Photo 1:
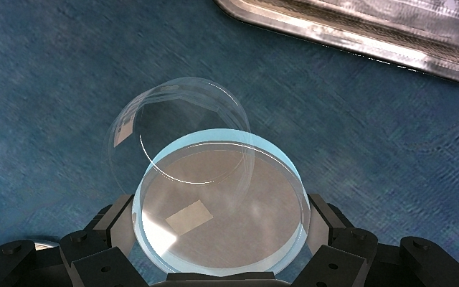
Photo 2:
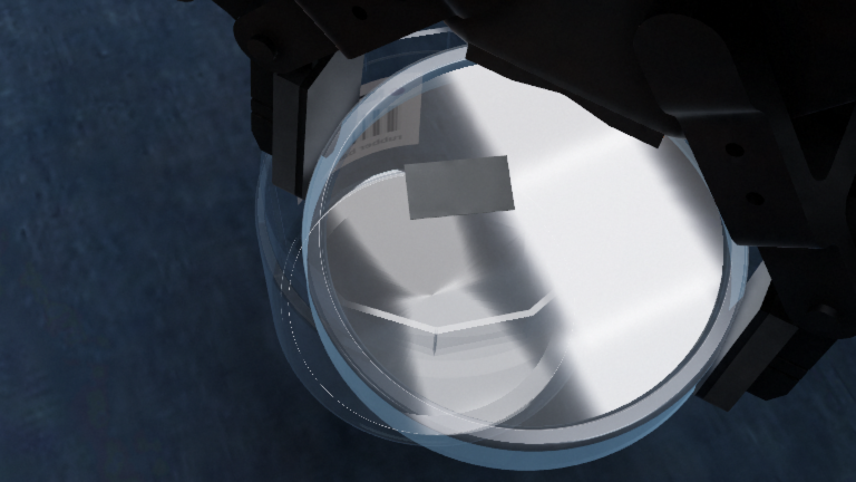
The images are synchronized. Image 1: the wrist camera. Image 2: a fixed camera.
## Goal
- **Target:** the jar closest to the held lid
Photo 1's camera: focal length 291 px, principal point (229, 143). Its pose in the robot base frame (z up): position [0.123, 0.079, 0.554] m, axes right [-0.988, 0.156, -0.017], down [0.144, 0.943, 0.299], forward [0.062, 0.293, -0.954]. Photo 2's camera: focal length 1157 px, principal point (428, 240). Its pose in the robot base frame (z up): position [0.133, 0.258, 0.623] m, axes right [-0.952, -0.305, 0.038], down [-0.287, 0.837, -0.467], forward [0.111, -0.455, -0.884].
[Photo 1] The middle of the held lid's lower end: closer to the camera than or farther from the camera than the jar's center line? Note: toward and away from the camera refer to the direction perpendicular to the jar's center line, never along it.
Farther
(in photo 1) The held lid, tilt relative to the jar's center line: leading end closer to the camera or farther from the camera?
Closer
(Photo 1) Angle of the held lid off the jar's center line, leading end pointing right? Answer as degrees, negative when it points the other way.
-2
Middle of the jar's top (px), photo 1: (176, 168)
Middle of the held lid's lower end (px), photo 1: (222, 205)
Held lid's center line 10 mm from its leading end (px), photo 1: (221, 217)
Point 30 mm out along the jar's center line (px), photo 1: (162, 195)
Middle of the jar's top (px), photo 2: (443, 168)
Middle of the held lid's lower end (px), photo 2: (518, 258)
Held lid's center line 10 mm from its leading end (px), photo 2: (523, 238)
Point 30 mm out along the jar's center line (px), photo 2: (450, 86)
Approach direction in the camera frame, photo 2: [-0.04, 0.47, 0.88]
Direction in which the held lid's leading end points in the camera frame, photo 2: [-0.01, 0.39, 0.92]
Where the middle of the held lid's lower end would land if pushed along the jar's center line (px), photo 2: (513, 278)
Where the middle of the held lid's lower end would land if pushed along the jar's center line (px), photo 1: (222, 197)
